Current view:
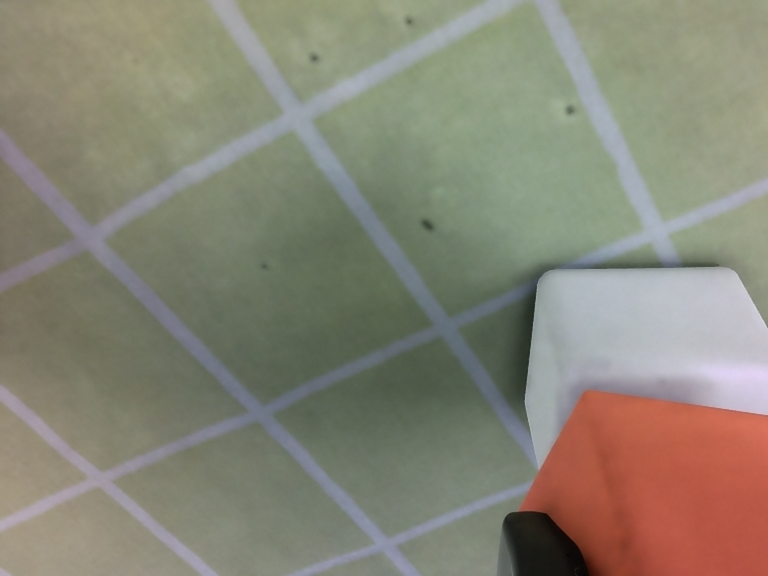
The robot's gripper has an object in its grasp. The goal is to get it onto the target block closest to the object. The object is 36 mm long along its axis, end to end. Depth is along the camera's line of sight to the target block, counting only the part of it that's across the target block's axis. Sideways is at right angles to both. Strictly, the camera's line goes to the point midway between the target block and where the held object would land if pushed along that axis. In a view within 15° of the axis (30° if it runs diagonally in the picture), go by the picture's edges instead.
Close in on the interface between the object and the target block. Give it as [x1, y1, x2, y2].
[358, 166, 768, 576]
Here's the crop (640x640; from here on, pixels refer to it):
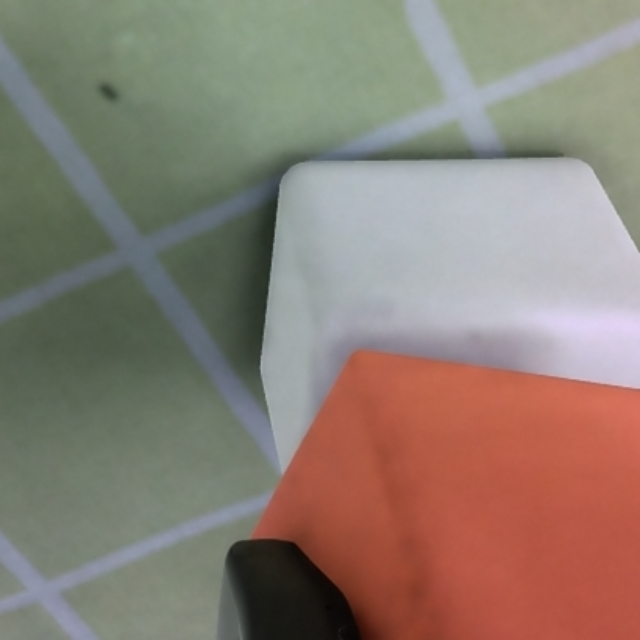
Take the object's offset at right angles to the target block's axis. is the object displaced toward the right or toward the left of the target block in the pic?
toward the left
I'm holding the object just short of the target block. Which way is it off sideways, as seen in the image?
Left.
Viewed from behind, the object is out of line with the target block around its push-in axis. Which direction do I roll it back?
Counterclockwise
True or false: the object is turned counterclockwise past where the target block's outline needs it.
False
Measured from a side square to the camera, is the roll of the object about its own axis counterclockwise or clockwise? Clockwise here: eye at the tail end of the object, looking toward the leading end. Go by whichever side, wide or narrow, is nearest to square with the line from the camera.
Clockwise
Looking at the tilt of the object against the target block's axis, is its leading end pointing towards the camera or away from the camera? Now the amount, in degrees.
Towards, 4°
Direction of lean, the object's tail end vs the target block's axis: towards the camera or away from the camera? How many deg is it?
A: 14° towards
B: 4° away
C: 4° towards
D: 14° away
B
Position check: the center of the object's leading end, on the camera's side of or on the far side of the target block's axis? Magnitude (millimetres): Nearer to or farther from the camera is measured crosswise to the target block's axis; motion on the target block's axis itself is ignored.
Camera's side, 8.1 mm
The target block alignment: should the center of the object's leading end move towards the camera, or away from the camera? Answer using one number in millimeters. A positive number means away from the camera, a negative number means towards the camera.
8.1
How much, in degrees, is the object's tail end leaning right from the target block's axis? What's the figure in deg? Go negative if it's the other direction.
-1
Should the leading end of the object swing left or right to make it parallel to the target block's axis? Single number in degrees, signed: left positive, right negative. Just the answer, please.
1
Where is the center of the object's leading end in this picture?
(463, 499)
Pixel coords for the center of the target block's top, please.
(477, 442)
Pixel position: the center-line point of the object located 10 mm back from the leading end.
(493, 598)
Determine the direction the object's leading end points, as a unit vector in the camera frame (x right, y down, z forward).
[-0.03, -0.66, 0.75]
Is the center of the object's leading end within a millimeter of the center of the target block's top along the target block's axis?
No
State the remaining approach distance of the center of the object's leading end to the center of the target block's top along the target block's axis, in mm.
12.8 mm
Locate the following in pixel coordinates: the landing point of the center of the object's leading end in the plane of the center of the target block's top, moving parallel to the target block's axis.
(429, 397)
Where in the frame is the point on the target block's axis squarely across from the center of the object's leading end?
(514, 545)
